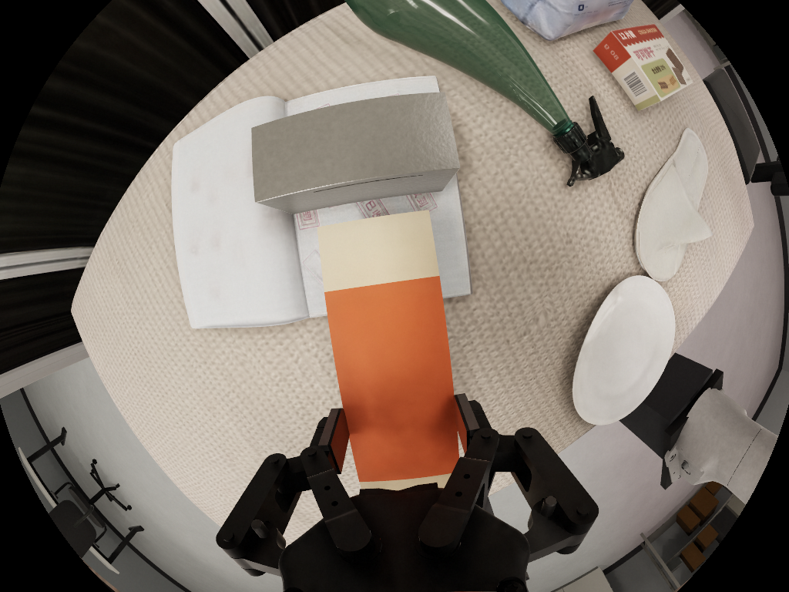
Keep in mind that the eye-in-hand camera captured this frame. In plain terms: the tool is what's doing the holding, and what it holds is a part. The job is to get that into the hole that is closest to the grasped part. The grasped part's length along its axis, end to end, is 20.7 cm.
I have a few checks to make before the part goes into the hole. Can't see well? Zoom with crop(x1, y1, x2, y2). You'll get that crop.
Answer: crop(110, 102, 600, 592)
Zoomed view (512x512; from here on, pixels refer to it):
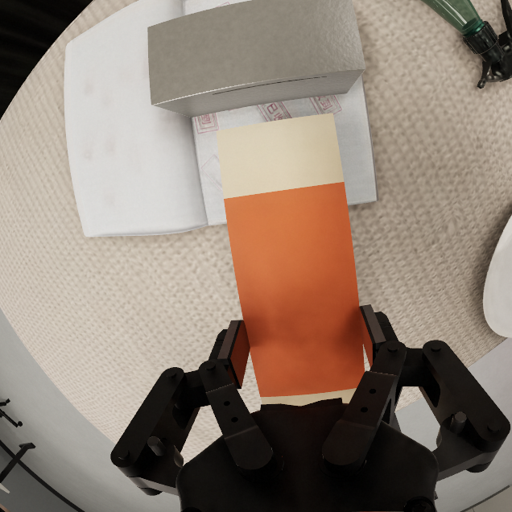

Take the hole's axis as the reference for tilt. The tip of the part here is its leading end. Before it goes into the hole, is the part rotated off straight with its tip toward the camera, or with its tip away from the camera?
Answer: It's rotated with its tip away from the camera.

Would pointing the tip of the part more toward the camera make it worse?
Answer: No

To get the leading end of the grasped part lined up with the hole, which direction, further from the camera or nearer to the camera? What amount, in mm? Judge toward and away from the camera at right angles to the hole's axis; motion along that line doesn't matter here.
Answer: Hard to tell from this view: somewhere between 2.0 mm nearer and 9.0 mm further. A closer look or another angle would help.

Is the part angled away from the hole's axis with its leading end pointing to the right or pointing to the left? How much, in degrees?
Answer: 0 degrees

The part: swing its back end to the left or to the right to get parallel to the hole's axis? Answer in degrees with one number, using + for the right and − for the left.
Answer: 0
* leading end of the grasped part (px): (273, 121)
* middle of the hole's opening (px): (268, 84)
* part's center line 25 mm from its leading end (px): (279, 164)
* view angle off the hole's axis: 75 degrees
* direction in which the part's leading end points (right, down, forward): [-0.14, -0.99, 0.01]
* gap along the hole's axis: 23.4 mm
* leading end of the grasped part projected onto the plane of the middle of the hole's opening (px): (268, 81)
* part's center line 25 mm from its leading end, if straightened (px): (279, 164)
